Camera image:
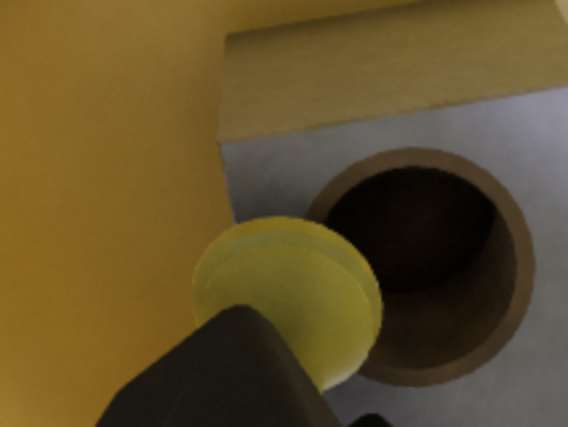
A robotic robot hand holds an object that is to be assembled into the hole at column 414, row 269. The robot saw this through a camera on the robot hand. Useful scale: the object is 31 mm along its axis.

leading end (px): [287, 293]
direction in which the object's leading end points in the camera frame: [0.06, -0.61, 0.79]
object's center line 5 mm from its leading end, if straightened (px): [288, 316]
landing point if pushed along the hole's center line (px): [287, 261]
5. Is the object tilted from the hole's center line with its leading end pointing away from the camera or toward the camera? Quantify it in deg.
toward, 19°
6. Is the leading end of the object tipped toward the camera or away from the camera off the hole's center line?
toward
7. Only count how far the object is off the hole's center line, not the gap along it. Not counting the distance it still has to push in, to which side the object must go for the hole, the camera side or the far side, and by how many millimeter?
To the far side, 2 mm.
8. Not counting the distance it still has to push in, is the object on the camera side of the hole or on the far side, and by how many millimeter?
On the camera side, 2 mm.
